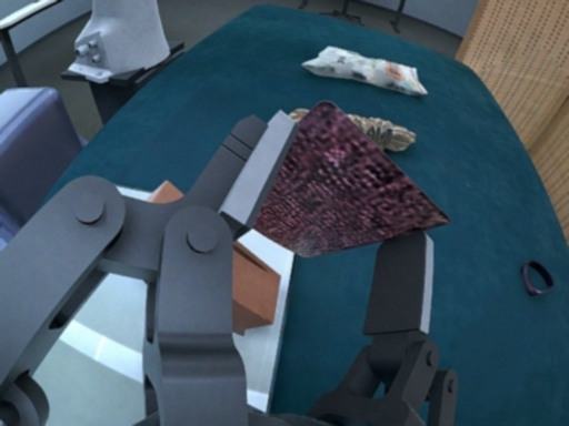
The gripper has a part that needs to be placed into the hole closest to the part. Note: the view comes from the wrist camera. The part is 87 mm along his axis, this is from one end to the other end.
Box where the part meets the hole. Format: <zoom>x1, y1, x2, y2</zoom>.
<zoom>140, 80, 470, 410</zoom>
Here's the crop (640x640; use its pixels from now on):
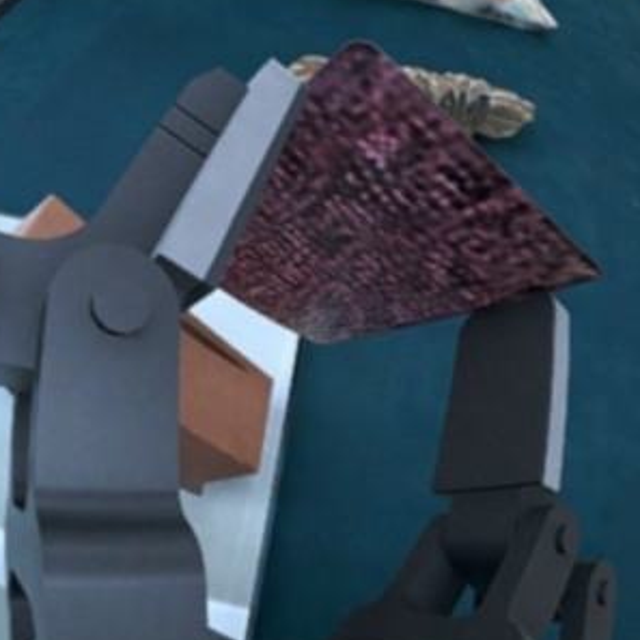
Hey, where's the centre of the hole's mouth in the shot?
(181, 322)
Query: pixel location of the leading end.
(237, 296)
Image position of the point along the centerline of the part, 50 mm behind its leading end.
(351, 245)
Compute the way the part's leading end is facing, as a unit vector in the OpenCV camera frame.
[-0.49, 0.25, 0.83]
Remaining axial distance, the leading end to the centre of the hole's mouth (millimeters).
20.7 mm
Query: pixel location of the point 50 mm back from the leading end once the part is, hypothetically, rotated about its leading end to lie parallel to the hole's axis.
(404, 216)
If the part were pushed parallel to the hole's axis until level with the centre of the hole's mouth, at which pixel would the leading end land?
(185, 321)
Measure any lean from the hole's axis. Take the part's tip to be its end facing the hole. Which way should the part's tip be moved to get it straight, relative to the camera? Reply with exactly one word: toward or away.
toward
